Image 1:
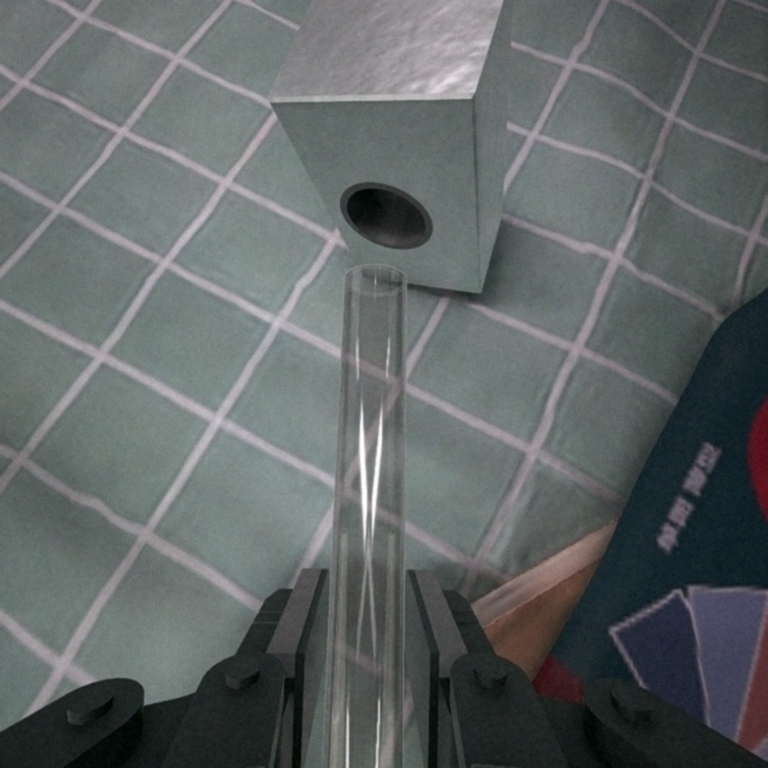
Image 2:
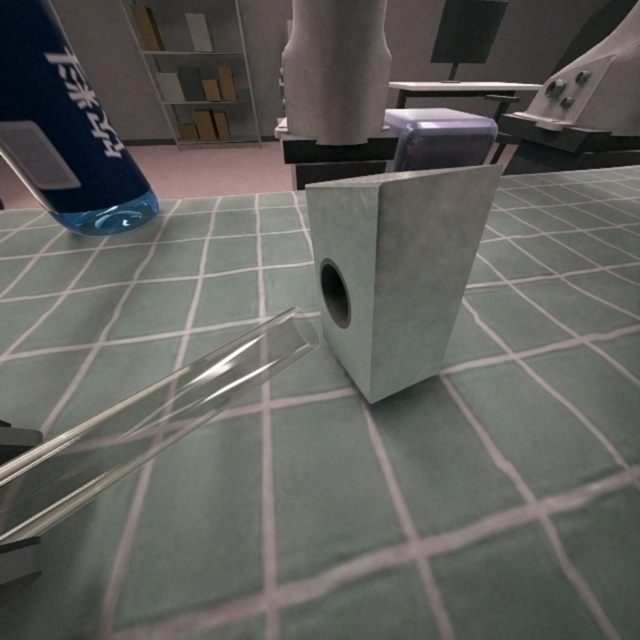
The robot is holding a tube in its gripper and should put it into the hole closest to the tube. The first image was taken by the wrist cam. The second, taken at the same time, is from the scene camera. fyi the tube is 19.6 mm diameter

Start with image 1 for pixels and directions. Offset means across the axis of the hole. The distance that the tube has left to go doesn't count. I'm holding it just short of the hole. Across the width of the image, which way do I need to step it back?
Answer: To the left.
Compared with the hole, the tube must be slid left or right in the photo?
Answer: Left
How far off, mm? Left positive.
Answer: -3 mm
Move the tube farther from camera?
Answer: No
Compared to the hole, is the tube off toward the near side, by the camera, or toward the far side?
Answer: Toward the far side, 13 mm.
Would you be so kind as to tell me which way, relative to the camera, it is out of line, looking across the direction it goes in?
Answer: Away from the camera
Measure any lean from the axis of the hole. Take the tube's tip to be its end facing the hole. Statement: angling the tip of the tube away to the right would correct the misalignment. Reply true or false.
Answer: true
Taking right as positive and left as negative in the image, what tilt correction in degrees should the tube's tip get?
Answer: 16°
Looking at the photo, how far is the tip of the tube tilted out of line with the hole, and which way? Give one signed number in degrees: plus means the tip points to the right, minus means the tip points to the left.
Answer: -16°
